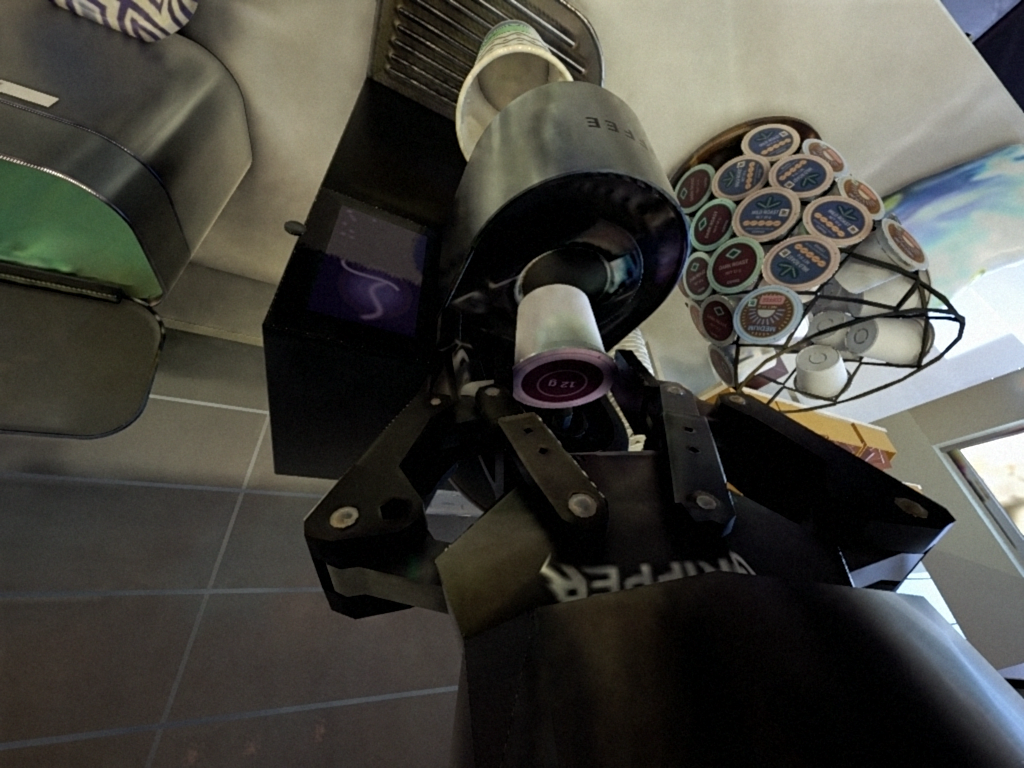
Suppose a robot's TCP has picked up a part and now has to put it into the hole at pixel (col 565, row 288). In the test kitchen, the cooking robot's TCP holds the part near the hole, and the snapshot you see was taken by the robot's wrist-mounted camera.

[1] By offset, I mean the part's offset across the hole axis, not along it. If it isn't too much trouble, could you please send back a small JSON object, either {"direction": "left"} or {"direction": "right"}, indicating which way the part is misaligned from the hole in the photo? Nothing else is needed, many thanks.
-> {"direction": "left"}
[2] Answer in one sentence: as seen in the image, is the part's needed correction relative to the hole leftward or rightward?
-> Its needed correction is rightward.
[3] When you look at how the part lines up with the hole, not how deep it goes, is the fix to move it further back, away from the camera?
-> Yes
